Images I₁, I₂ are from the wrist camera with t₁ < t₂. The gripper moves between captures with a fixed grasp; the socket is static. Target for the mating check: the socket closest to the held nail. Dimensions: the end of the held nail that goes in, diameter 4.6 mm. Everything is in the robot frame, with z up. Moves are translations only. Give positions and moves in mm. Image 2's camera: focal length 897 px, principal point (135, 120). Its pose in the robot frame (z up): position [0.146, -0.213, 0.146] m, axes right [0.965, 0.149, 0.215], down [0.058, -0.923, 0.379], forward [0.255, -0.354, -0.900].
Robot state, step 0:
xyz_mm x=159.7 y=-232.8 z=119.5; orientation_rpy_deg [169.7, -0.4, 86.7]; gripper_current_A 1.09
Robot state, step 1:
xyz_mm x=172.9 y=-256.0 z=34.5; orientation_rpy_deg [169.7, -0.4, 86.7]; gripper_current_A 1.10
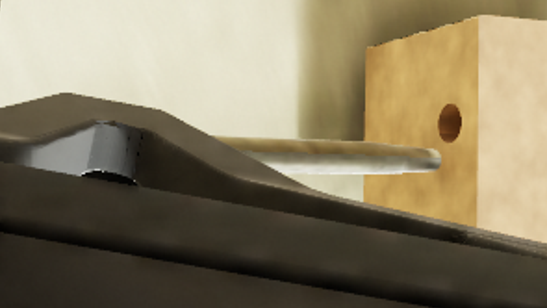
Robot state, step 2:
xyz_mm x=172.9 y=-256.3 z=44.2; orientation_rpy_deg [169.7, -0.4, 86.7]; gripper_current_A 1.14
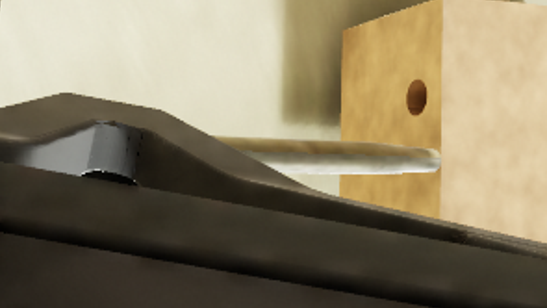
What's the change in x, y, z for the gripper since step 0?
x=13.2 y=-23.5 z=-75.3
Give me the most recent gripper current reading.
1.14 A
